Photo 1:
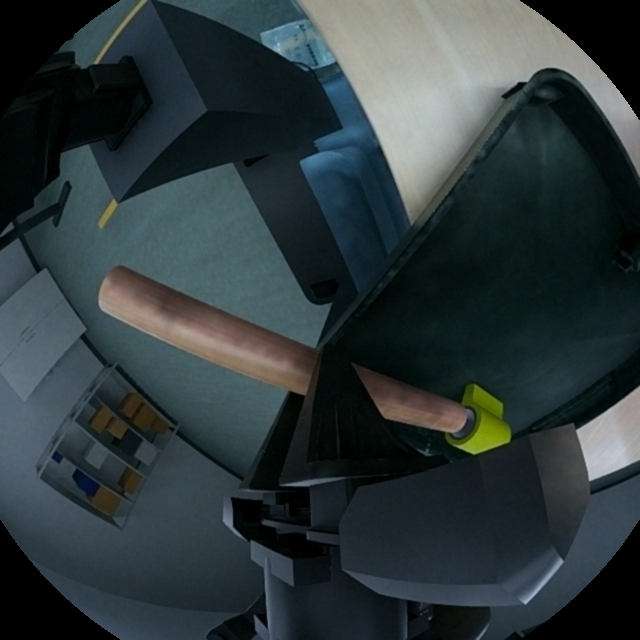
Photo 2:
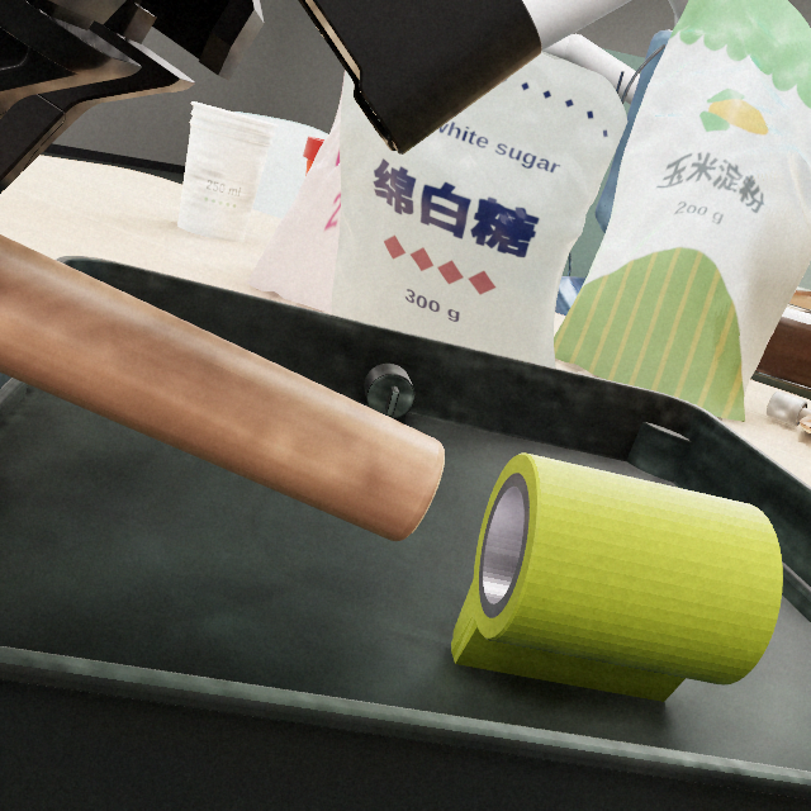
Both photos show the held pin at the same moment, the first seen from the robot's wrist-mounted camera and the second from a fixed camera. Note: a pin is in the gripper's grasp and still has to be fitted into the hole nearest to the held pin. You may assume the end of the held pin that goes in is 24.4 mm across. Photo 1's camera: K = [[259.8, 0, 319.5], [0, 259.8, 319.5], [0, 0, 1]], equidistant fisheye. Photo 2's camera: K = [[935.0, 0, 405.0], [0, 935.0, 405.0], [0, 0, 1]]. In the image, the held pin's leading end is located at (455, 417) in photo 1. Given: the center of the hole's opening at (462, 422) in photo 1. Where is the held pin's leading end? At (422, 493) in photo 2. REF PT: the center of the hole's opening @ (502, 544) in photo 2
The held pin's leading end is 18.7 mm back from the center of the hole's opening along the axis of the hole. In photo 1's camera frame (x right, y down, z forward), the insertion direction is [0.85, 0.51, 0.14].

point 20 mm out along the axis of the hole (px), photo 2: (414, 525)
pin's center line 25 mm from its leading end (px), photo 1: (436, 412)
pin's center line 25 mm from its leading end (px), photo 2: (319, 447)
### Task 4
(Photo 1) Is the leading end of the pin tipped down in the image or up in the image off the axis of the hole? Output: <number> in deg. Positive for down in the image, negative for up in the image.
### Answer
-7
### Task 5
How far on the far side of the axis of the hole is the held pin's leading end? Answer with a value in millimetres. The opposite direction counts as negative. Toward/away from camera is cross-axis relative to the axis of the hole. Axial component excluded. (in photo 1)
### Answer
-8
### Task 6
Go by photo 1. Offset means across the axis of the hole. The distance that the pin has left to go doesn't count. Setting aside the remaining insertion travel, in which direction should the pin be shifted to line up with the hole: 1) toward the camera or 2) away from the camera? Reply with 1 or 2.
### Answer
2
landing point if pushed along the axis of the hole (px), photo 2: (503, 511)
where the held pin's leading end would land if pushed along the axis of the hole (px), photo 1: (468, 424)
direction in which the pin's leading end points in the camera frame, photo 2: [0.89, 0.42, 0.19]
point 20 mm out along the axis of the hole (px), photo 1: (447, 415)
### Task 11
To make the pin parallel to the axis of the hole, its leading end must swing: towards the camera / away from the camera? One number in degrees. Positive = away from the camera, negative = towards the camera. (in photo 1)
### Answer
-9
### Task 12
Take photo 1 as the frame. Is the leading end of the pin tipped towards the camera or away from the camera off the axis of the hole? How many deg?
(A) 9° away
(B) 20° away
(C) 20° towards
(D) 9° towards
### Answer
A
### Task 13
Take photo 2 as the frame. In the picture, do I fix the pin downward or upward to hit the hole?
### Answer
Fix it downward in the picture.
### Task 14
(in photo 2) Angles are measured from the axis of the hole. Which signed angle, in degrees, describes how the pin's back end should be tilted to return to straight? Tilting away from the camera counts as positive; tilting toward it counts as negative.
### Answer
+3°
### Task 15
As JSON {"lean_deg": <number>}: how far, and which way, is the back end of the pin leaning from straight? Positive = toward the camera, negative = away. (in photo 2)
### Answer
{"lean_deg": 3}
